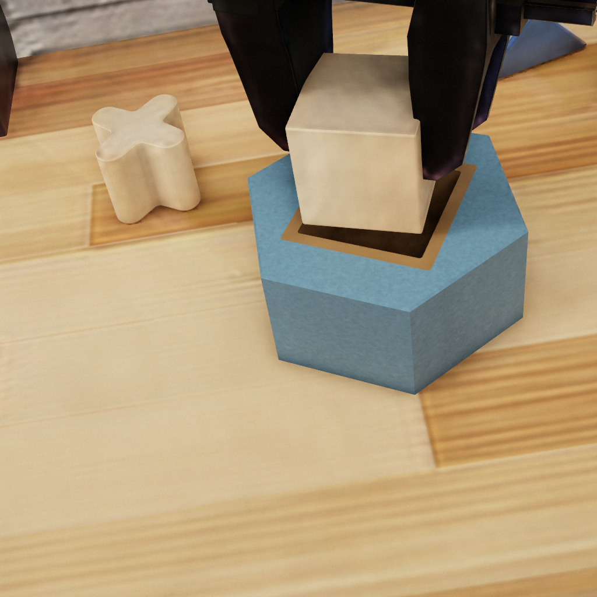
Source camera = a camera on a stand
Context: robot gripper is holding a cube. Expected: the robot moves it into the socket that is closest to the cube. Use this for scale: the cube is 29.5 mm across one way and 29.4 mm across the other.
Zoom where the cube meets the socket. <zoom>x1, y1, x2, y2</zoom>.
<zoom>210, 0, 520, 310</zoom>
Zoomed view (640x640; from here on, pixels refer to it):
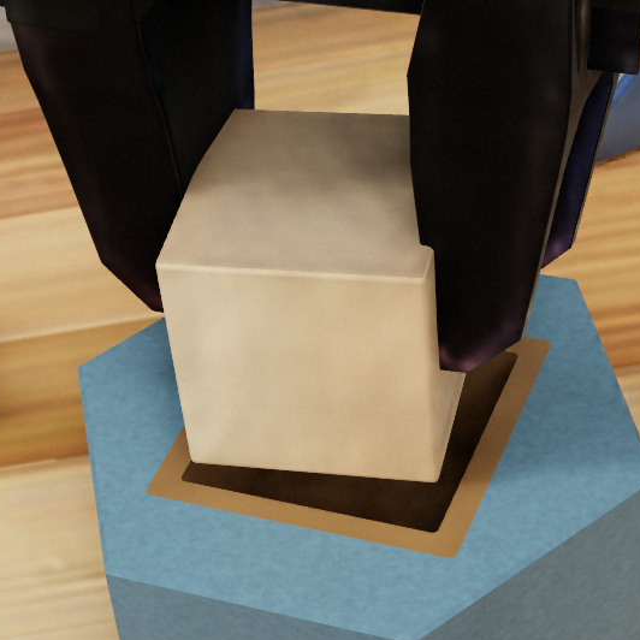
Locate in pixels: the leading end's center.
[338, 391]
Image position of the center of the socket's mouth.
[352, 416]
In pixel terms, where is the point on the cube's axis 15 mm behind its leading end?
[328, 292]
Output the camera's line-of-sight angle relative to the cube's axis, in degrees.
49.0°
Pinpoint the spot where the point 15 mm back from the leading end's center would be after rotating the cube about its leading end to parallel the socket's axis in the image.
[330, 292]
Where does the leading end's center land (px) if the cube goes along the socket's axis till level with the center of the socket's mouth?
[339, 393]
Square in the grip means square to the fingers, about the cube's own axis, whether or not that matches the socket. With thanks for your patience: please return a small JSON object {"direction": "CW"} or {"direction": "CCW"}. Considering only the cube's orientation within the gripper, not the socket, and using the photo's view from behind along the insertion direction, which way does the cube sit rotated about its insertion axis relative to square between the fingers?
{"direction": "CCW"}
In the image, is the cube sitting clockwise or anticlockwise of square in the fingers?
anticlockwise
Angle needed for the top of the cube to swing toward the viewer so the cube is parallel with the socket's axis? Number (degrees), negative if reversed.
0.4
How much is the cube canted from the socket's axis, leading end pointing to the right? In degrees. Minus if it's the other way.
0.9
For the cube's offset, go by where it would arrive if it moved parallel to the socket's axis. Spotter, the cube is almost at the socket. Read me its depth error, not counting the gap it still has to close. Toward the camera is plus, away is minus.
-4.2 mm
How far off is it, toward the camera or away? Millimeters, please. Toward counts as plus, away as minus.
-4.2 mm
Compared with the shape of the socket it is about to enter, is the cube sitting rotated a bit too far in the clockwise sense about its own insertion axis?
No
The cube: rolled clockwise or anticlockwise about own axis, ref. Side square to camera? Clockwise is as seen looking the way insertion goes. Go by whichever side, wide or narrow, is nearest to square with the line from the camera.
Clockwise
